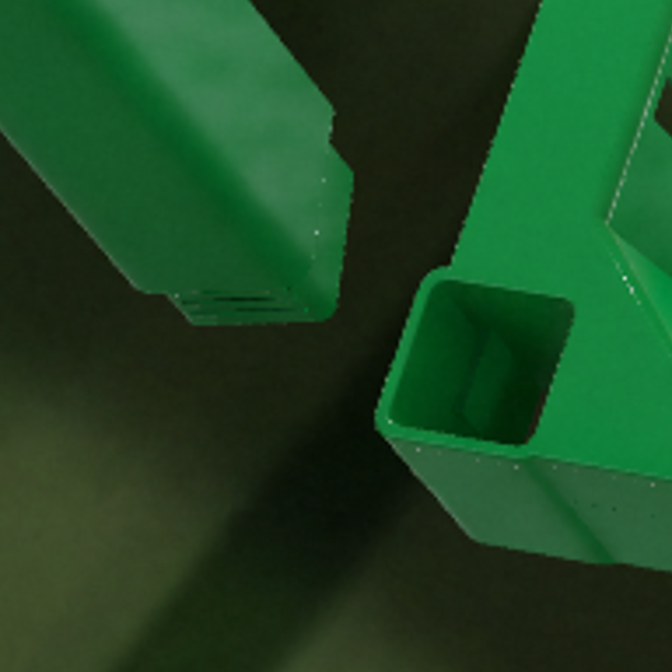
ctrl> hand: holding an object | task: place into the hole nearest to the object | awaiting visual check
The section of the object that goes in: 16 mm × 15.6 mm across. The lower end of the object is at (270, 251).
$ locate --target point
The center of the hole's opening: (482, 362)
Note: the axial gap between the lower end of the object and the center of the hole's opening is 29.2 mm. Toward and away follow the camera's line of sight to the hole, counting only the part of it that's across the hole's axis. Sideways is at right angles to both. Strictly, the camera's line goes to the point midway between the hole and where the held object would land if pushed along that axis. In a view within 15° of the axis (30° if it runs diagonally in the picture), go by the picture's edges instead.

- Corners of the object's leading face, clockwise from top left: (205, 181), (354, 175), (335, 321), (185, 327)
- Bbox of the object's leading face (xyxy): [185, 175, 354, 327]
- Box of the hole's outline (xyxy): [384, 277, 580, 449]
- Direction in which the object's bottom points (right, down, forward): [0.35, 0.46, 0.81]
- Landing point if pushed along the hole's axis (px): (374, 377)
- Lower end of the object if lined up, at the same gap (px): (379, 235)
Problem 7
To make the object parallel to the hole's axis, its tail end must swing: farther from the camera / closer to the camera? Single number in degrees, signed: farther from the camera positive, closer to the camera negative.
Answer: 0.7
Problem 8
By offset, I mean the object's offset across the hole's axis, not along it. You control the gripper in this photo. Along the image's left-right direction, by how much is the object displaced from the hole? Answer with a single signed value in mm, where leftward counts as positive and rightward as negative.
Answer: +9 mm
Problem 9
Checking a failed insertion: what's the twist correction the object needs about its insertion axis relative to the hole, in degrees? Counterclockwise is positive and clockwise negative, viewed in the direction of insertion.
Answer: -12.1°
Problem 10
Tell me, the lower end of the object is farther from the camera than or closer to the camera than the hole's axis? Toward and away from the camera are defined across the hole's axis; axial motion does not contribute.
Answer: Farther
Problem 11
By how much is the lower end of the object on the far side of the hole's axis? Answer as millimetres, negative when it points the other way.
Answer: 7
